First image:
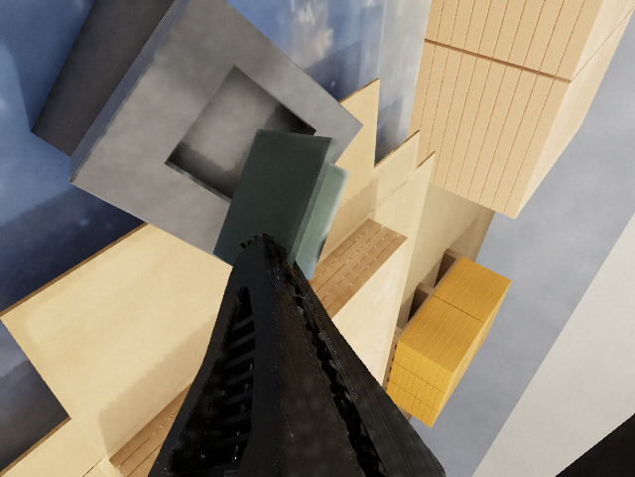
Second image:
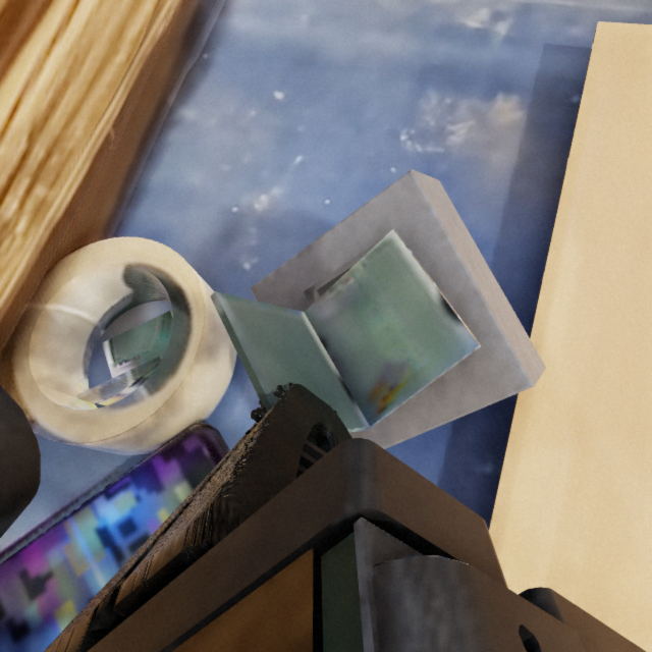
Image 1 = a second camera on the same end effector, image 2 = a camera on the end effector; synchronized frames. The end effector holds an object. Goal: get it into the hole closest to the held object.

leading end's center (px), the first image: [284, 209]
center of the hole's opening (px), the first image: [244, 146]
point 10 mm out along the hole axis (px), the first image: [251, 153]
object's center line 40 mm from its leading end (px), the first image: [352, 234]
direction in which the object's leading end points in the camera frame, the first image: [-0.57, -0.24, 0.79]
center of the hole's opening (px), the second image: [372, 316]
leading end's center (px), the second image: [382, 329]
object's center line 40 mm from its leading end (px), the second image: [305, 311]
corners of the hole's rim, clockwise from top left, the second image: [303, 291], [390, 232], [452, 345], [355, 394]
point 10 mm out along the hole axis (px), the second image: [360, 319]
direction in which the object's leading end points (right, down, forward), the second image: [0.56, 0.12, 0.82]
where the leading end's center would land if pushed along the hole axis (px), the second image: [416, 318]
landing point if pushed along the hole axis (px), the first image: [259, 182]
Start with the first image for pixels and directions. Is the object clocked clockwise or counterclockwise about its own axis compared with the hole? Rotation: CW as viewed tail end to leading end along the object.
counterclockwise
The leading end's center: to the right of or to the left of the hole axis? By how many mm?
right, 5.5 mm
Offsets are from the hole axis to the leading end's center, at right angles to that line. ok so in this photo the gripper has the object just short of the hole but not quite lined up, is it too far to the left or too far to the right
too far to the right
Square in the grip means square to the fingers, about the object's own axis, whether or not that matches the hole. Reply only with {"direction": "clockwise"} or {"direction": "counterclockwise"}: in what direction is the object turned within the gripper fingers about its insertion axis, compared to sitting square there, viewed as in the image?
{"direction": "clockwise"}
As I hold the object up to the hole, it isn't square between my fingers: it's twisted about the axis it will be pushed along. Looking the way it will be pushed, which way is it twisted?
Clockwise
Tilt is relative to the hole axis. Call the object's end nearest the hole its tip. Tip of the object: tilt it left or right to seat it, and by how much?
Right by 11°
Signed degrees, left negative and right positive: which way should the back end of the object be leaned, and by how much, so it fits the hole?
-11°
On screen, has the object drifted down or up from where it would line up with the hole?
Down
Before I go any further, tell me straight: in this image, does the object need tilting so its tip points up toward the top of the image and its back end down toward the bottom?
Yes
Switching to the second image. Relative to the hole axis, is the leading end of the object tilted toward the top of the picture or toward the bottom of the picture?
down
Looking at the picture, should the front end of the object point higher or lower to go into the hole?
higher
